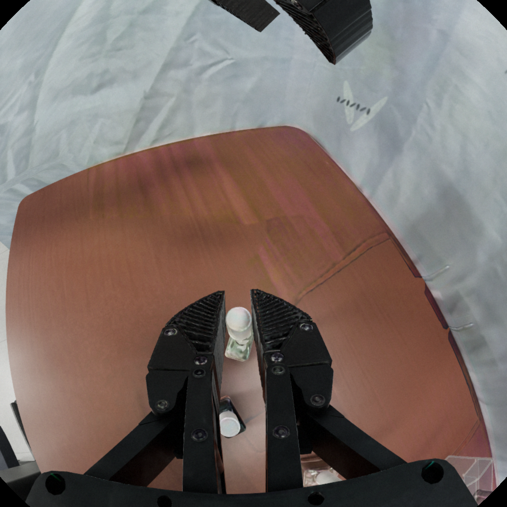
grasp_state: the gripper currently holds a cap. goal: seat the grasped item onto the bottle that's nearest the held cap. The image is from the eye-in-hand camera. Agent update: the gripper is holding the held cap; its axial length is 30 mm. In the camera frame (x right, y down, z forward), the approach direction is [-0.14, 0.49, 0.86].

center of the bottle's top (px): (245, 332)
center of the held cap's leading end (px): (239, 329)
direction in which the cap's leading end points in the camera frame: [-0.04, 0.51, 0.86]

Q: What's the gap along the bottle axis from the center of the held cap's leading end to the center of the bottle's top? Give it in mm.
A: Hard to tell from nearly end-on: about 3 to 22 mm. A side view would help.
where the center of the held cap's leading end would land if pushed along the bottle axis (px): (237, 332)
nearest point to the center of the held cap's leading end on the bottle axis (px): (247, 329)
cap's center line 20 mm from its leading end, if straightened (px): (241, 323)

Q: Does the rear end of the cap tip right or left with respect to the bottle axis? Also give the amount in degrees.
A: 6° left

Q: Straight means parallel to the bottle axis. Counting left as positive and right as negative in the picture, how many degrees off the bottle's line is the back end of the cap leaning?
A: 6°
